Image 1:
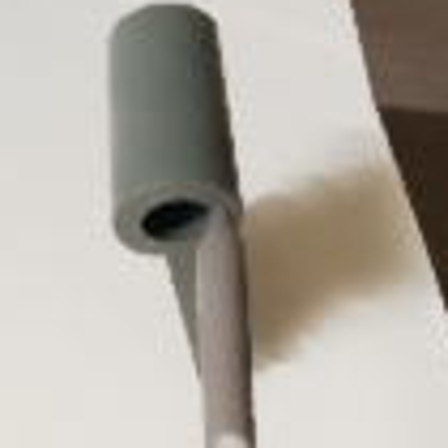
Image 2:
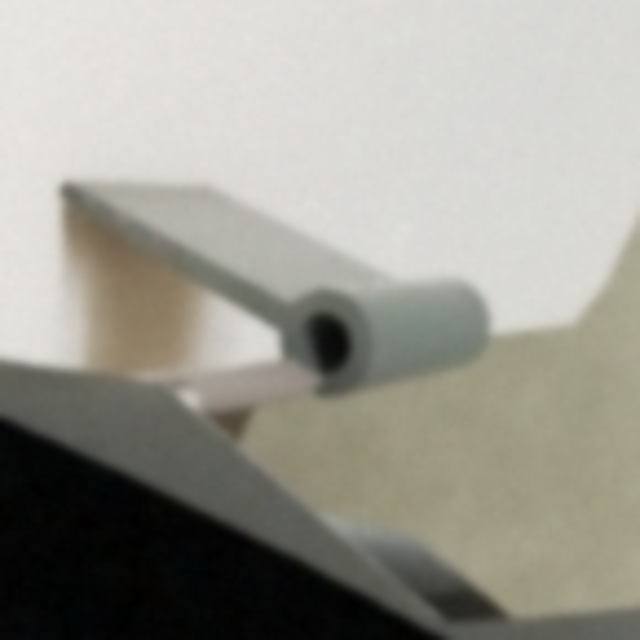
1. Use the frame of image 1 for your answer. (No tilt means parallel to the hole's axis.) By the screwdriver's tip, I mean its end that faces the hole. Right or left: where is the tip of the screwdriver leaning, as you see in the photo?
right

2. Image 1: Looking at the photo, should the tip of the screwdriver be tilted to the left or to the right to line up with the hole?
To the left.

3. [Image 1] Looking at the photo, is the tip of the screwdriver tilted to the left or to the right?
To the right.

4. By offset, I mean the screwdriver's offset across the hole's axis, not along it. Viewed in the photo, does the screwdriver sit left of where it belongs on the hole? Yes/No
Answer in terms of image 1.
No

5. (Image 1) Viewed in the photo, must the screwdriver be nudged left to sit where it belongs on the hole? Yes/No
Yes

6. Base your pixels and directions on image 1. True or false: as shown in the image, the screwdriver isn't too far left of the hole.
True

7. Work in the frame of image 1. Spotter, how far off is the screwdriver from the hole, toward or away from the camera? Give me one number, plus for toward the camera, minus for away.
+2 mm

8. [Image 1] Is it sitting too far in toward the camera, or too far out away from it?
Too far in toward the camera

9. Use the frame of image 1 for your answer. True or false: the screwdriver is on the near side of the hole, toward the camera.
True
